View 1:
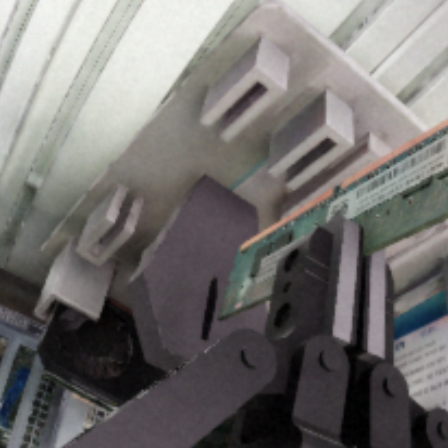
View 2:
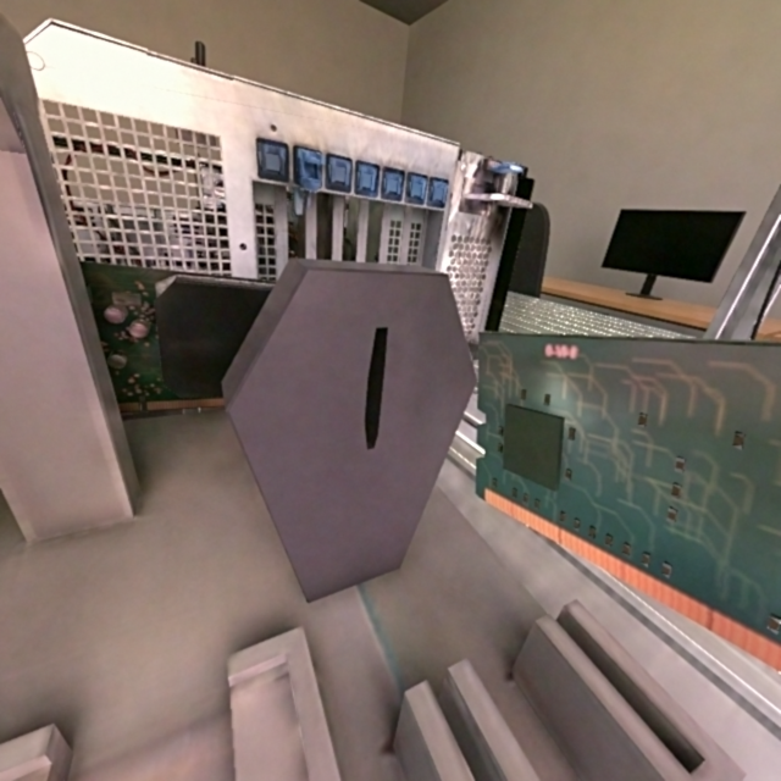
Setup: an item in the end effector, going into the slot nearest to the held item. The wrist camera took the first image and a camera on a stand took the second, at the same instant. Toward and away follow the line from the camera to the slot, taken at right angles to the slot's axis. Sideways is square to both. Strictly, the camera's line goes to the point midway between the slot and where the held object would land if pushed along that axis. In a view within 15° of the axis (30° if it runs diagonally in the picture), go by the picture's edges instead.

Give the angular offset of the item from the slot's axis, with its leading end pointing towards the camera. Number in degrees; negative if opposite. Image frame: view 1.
-15
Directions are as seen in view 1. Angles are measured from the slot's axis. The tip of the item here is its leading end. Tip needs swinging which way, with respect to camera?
Toward the camera.
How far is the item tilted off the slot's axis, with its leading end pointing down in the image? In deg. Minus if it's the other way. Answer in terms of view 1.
-4
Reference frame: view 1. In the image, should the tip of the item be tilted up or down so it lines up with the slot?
down
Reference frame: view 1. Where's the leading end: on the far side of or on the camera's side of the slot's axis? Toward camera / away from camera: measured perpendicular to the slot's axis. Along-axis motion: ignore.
Camera's side
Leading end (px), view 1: (229, 283)
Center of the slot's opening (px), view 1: (210, 307)
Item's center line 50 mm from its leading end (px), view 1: (308, 240)
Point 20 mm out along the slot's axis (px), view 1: (240, 286)
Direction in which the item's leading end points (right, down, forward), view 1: [-0.61, 0.34, 0.71]
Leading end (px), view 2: (479, 417)
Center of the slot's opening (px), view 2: (374, 393)
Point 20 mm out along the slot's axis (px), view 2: (416, 438)
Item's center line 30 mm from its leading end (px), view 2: (685, 481)
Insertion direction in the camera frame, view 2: [-0.44, -0.42, 0.79]
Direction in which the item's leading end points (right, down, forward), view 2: [-0.53, -0.17, 0.83]
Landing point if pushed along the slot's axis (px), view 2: (409, 365)
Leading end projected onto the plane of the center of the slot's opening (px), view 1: (190, 311)
